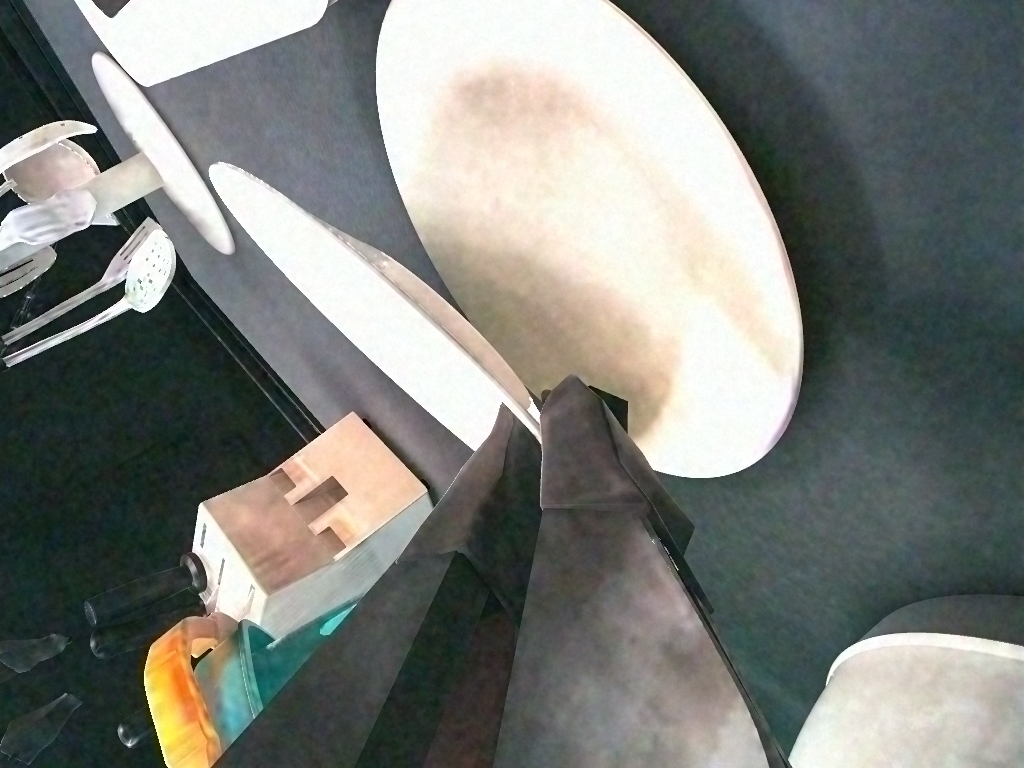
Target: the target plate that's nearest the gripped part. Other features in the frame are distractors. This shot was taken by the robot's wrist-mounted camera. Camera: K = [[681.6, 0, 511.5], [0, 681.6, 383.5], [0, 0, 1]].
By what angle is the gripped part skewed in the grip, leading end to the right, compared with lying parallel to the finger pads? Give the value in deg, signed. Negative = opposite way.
+43
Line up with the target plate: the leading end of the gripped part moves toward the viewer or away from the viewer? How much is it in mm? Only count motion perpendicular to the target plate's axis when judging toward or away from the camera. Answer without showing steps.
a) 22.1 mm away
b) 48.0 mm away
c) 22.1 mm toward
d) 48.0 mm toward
c
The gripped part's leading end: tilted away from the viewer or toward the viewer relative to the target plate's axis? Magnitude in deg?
8 degrees toward
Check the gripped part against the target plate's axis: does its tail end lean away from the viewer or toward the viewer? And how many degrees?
8 degrees away
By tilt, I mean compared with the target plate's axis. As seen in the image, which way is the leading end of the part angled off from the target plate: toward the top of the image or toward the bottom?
top
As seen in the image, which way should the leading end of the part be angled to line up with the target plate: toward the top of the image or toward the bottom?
bottom
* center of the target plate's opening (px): (547, 261)
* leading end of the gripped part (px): (441, 332)
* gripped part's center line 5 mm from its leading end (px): (424, 351)
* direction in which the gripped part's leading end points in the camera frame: [0.65, -0.73, 0.19]
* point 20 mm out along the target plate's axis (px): (462, 323)
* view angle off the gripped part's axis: 80 degrees
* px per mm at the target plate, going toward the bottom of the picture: 5.7
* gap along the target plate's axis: 16.6 mm
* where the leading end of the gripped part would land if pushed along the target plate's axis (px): (502, 288)
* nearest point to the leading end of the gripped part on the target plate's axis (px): (477, 312)
